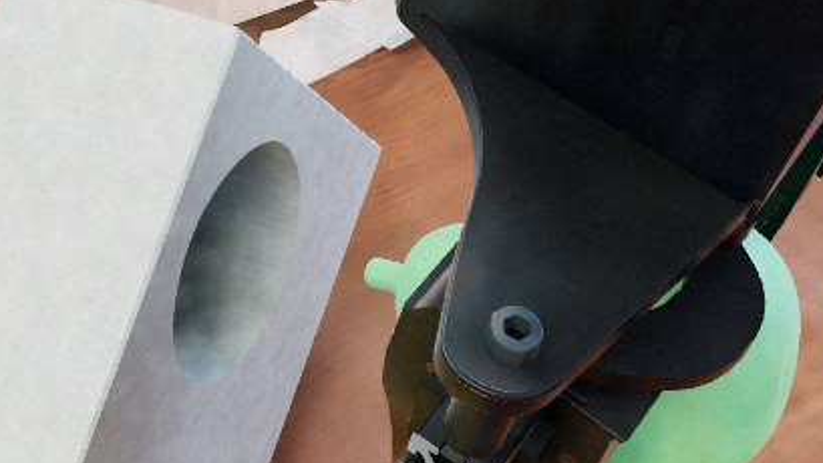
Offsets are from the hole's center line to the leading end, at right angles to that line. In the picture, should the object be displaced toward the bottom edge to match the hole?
Yes

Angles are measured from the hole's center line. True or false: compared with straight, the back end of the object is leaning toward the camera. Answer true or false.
true

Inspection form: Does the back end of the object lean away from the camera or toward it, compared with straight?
The back end leans 5° toward the camera.

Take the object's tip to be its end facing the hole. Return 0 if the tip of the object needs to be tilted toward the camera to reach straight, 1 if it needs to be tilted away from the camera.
0

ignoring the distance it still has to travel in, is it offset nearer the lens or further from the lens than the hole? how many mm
nearer the lens, 6.7 mm

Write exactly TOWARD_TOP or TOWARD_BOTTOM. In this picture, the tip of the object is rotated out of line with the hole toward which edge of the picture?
TOWARD_BOTTOM
